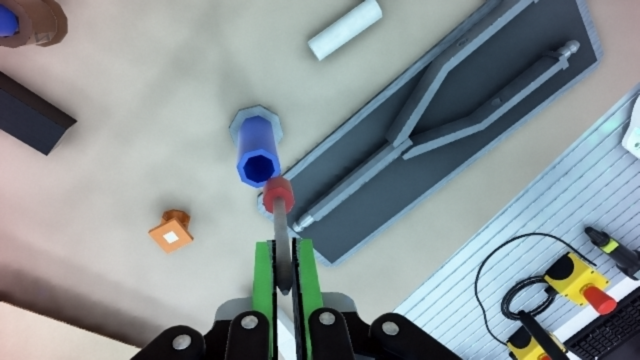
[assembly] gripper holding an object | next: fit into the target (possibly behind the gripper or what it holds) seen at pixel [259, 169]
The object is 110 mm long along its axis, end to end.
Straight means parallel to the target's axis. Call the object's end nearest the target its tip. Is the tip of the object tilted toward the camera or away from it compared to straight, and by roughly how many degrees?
Away from the camera, 8.3°

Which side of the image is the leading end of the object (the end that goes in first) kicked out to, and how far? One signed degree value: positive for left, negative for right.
-1.9°

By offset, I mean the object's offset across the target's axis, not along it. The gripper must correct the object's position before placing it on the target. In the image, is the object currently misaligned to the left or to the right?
To the right
